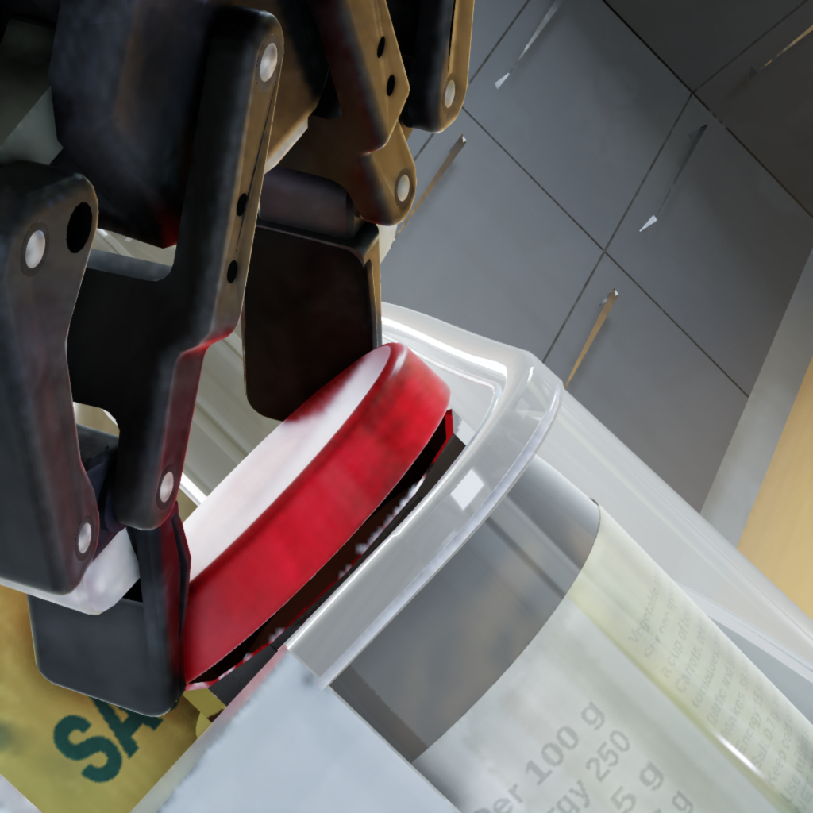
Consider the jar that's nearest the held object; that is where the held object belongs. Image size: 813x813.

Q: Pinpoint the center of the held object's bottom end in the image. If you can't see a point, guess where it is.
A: (299, 540)
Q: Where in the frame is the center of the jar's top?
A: (315, 547)
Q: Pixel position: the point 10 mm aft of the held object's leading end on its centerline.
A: (251, 494)
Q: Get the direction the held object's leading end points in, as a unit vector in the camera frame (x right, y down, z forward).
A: [0.70, 0.70, 0.15]
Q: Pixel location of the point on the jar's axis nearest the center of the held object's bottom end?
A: (306, 539)
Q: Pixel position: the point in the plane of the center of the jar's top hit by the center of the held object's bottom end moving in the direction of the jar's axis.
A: (307, 548)
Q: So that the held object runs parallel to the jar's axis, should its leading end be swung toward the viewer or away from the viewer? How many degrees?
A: Away, 1°
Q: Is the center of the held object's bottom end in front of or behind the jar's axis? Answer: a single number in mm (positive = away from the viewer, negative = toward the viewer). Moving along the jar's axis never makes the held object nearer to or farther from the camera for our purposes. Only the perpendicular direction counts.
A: 4.3
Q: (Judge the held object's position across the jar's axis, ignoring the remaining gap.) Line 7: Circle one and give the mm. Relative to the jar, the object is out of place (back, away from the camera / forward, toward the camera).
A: Back, away from the camera, 4.3 mm
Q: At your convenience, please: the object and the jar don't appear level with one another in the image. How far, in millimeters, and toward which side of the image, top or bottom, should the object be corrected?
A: Toward the top, 0.9 mm
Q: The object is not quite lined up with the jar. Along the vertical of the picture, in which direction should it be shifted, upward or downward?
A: Upward
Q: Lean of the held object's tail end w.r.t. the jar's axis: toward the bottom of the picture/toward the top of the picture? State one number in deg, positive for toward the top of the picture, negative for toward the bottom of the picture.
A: 1
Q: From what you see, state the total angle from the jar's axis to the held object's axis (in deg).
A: 1°
